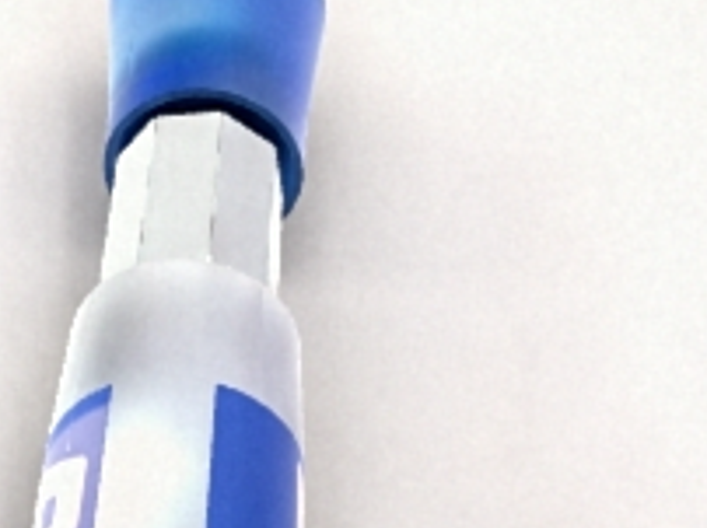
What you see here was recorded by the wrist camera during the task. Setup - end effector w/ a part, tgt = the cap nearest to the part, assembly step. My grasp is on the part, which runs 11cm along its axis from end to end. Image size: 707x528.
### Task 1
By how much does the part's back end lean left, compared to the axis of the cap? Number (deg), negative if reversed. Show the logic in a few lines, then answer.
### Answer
Leading end at (200, 178)
30 mm back along its center line: (174, 460)
If it were straight, that would be at (174, 455)
The difference has a component of 0.1 px right
At about 15.27 px/mm, that's 0.1 / 15.27 = 0.0 mm
Its back end leans asin(0.0 / 30) = 0° that way
Answer: 0
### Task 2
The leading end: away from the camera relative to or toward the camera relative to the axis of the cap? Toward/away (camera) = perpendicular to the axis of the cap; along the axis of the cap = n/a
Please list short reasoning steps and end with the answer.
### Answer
Leading end at (200, 178), cap at (203, 172)
Gap along the axis ≈ 2.9 mm
Pushed straight in, it lands at (202, 156)
Its miss has a component of 16.0 px toward the camera
Scale that way ≈ 10.3 px/mm
Offset = 16.0 / 10.3 = 1.6 mm
Answer: Toward
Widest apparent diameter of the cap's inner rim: 181 px
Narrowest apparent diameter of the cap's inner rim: 143 px
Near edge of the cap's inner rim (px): (210, 96)
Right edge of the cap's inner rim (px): (294, 181)
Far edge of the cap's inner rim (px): (196, 242)
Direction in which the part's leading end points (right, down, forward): [0.03, -0.70, 0.71]
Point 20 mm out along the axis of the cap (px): (187, 341)
